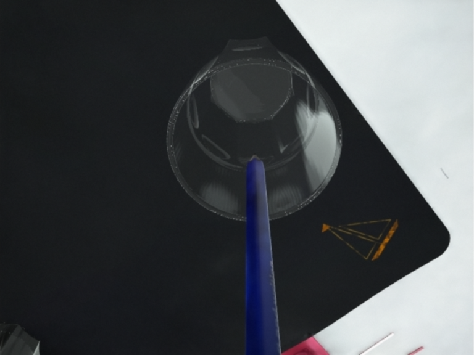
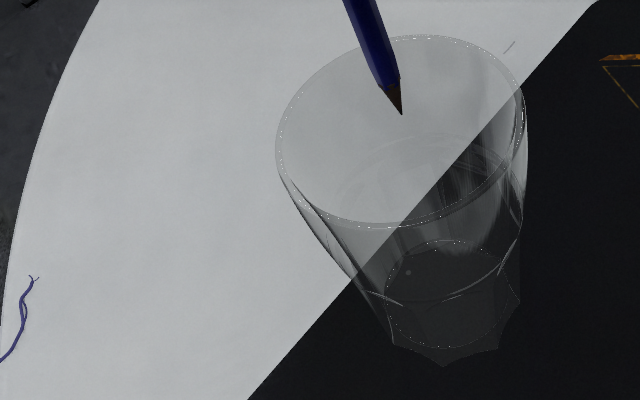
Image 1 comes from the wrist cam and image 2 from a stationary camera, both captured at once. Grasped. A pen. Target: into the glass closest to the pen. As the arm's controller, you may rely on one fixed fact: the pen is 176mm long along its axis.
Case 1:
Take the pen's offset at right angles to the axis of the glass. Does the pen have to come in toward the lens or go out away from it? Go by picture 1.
in

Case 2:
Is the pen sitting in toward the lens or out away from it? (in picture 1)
out

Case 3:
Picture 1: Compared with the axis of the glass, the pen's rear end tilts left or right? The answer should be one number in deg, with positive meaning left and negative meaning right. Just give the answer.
0.2

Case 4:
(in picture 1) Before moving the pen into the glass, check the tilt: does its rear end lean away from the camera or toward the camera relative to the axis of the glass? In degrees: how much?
toward, 3.2°

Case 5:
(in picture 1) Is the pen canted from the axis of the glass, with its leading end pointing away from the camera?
yes
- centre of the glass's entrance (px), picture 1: (254, 146)
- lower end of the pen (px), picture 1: (254, 153)
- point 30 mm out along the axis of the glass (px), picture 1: (255, 174)
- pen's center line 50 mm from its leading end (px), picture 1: (256, 201)
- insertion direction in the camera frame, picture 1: [0.01, -0.42, 0.91]
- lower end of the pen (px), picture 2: (401, 114)
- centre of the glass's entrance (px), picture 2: (394, 122)
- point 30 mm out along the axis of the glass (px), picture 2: (372, 50)
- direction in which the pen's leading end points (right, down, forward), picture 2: [0.33, 0.55, 0.77]
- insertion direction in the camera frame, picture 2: [0.28, 0.57, 0.77]
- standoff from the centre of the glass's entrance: 1.8 mm
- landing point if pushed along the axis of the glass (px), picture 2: (402, 118)
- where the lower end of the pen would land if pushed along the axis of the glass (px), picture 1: (254, 152)

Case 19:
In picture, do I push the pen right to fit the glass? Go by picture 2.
No

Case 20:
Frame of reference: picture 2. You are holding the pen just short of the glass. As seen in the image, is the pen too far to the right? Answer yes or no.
Yes
